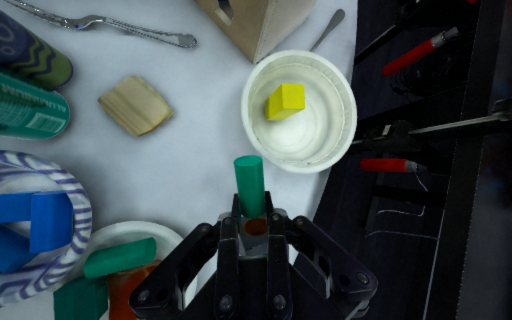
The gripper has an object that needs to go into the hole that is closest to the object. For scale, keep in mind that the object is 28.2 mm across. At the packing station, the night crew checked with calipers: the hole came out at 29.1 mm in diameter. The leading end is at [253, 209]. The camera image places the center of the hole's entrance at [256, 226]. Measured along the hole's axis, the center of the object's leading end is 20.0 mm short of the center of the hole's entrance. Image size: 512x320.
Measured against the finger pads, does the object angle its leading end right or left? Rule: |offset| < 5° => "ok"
ok
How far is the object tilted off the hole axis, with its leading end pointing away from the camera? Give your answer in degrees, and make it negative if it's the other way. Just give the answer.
7
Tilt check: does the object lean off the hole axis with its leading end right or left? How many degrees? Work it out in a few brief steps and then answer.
Leading end at [253, 209]
50 mm back along its center line: [248, 169]
If it were straight, that would be at [249, 166]
The difference has a component of 0.6 px left
At about 0.99 px/mm, that's 0.6 / 0.99 = 0.6 mm
Its back end leans asin(0.6 / 50) = 1° that way, so its leading end points right
=> right, 1°
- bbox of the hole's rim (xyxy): [244, 218, 269, 235]
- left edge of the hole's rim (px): [244, 227]
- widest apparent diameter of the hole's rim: 26 px
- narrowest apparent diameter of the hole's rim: 17 px
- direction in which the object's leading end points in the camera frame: [0.08, 0.92, 0.37]
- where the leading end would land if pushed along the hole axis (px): [254, 224]
